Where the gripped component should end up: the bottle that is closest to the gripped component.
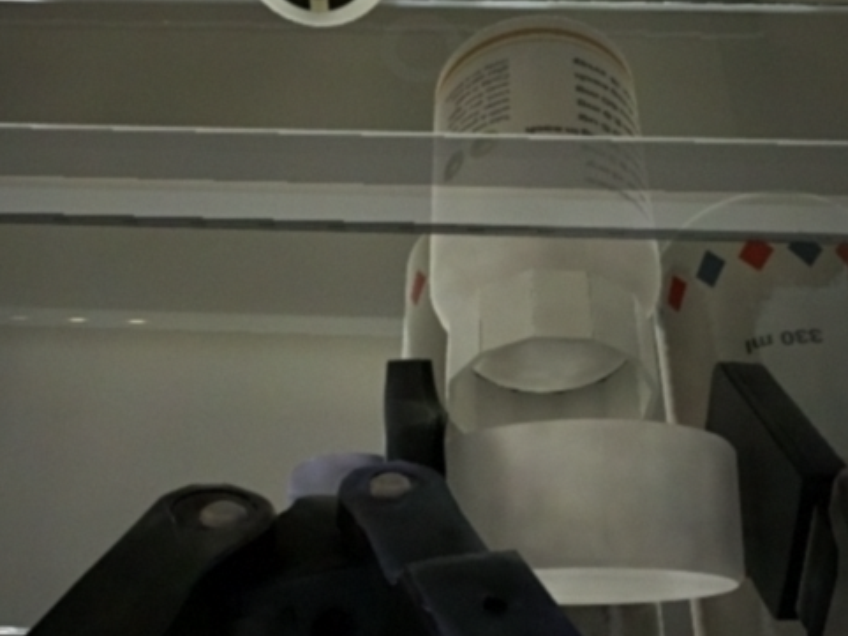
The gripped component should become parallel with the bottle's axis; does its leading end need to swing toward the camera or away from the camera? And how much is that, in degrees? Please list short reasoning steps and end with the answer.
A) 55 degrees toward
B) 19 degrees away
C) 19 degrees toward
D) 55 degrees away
If it were straight, the gripped component would be seen about 58° from end-on
It's seen about 77° from end-on
Its back end leans 77 - 58 = 19° away from the camera, so its leading end points toward the camera
=> B
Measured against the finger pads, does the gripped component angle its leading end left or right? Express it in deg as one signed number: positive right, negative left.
1
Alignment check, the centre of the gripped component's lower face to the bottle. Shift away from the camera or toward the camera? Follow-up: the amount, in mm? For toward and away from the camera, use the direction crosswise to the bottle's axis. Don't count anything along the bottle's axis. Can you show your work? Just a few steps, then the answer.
Leading end at [576, 458], bottle at [550, 403]
Gap along the axis ≈ 28.3 mm
Pushed straight on, it lands at [567, 309]
Its miss has a component of 93.0 px toward the camera
Scale that way ≈ 3.58 px/mm
Offset = 93.0 / 3.58 = 26.0 mm
=> 26.0 mm away
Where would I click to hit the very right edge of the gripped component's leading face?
[734, 454]
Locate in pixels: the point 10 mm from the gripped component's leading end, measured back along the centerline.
[579, 527]
